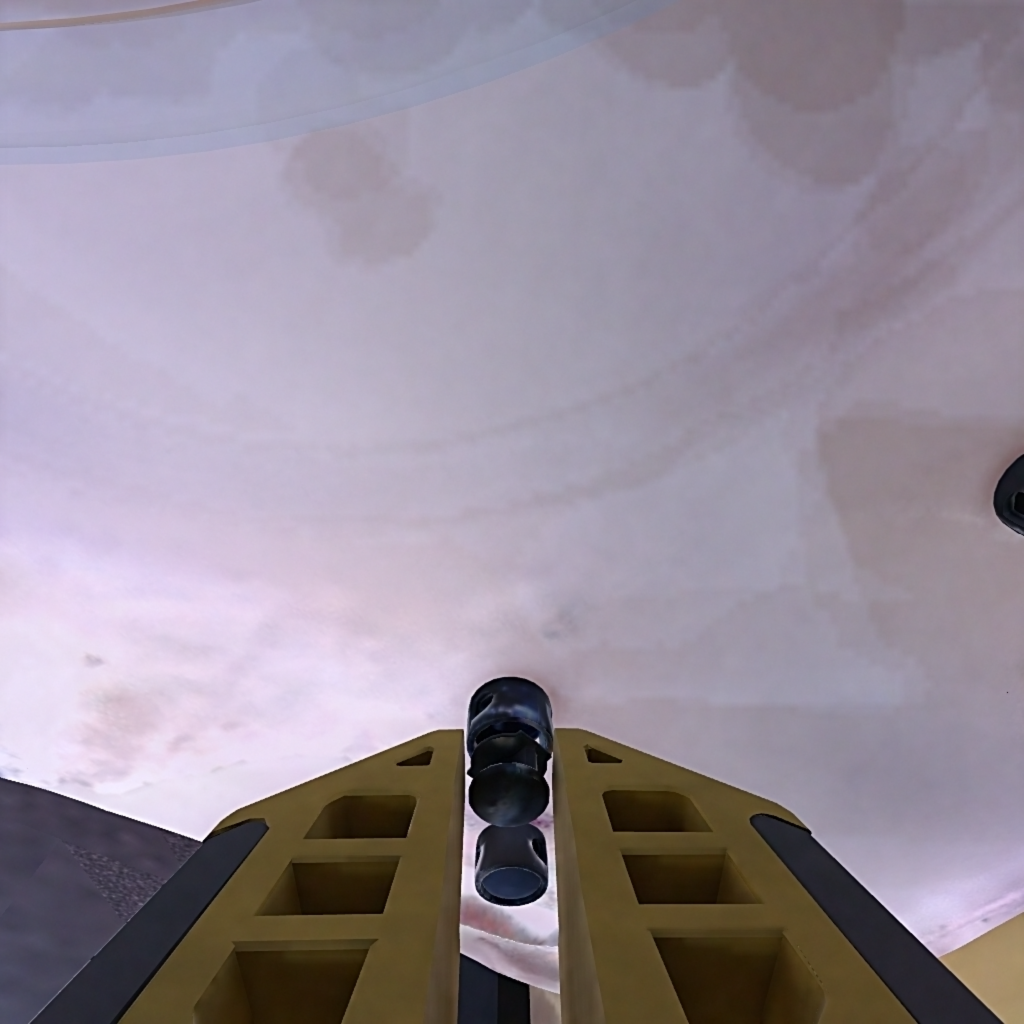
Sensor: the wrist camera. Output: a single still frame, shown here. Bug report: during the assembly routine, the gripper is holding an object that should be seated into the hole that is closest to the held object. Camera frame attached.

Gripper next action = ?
Tilt the object's back end 3 degrees away from the viewer, pivoting on its leading end. Move the object 3.1 mm away from the viewer. Then guide it straight in.
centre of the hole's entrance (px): (510, 748)
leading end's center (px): (508, 761)
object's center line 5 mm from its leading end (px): (508, 785)
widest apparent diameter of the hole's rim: 73 px
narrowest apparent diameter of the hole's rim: 51 px
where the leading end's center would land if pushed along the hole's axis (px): (508, 736)
